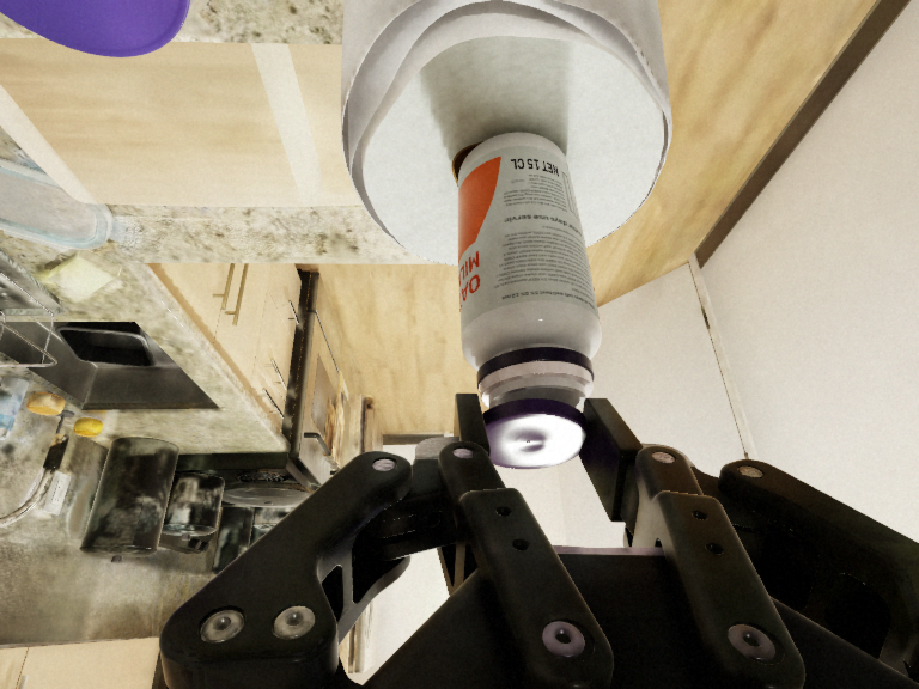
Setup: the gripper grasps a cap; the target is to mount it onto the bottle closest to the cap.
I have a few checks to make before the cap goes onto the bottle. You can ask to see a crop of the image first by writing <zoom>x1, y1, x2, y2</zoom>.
<zoom>410, 310, 620, 520</zoom>
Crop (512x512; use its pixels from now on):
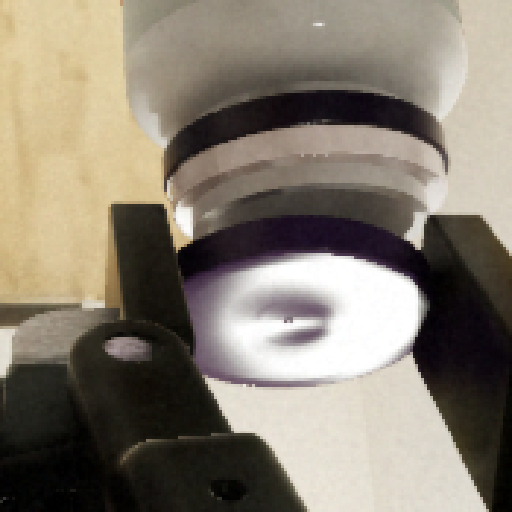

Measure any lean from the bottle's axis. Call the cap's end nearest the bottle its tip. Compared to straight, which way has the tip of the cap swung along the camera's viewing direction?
Away from the camera

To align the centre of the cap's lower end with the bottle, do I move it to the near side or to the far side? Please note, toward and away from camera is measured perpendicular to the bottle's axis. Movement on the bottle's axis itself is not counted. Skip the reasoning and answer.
Near side

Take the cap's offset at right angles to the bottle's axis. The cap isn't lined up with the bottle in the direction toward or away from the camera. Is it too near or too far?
Too far
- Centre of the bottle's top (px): x=310, y=230
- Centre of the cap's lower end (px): x=290, y=293
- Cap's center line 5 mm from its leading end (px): x=293, y=326
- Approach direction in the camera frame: [-0.03, -0.88, 0.47]
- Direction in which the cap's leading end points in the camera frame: [0.00, -0.77, 0.64]
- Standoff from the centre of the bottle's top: 8.0 mm
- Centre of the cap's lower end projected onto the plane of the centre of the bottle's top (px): x=284, y=237
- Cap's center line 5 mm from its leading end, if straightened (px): x=294, y=329
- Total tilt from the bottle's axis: 12°
